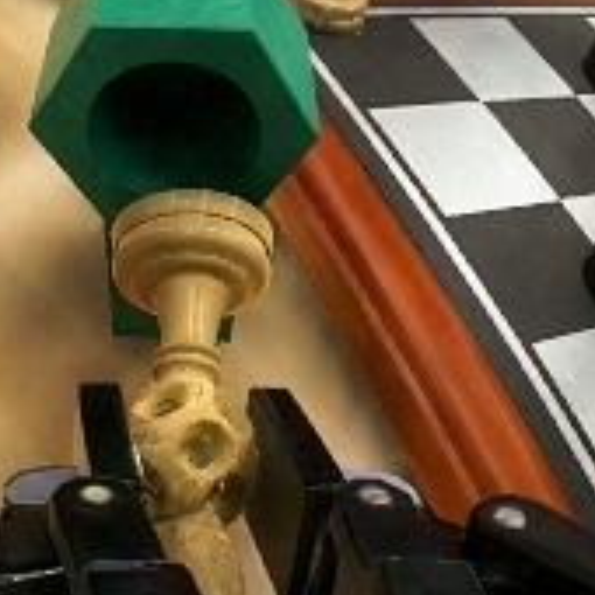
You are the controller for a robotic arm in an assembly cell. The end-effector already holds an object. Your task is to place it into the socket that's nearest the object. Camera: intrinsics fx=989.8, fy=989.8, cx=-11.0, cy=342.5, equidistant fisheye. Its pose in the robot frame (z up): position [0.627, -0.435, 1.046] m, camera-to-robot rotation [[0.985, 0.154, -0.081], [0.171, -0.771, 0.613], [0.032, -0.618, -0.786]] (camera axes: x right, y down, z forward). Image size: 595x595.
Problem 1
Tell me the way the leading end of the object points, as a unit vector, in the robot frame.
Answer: [-0.05, 0.98, 0.19]

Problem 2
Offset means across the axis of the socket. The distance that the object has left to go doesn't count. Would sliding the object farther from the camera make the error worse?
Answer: Yes

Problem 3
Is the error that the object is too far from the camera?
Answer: Yes

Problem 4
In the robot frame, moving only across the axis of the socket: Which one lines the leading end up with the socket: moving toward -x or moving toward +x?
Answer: -x

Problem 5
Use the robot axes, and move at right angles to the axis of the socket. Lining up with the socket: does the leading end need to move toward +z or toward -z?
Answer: +z

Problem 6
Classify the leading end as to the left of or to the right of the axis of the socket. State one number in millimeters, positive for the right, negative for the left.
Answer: 4.4

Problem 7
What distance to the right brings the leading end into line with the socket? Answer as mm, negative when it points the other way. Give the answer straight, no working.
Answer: -4.4

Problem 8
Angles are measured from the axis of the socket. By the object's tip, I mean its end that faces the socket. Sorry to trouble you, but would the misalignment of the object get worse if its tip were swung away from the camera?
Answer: No

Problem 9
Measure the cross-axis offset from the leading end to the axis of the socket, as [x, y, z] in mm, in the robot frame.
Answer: [-7.2, 0.0, 21.1]

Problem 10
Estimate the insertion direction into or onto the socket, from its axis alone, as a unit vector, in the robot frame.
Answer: [0.00, 1.00, 0.00]

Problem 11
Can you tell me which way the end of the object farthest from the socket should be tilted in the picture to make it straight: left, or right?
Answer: Left
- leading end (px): (191, 238)
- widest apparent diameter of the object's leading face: 161 px
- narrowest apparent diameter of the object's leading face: 91 px
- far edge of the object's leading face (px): (188, 281)
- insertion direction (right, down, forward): [0.17, -0.77, 0.61]
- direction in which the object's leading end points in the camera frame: [0.12, -0.88, 0.46]
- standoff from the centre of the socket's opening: 3.7 mm
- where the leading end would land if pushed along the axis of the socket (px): (192, 224)
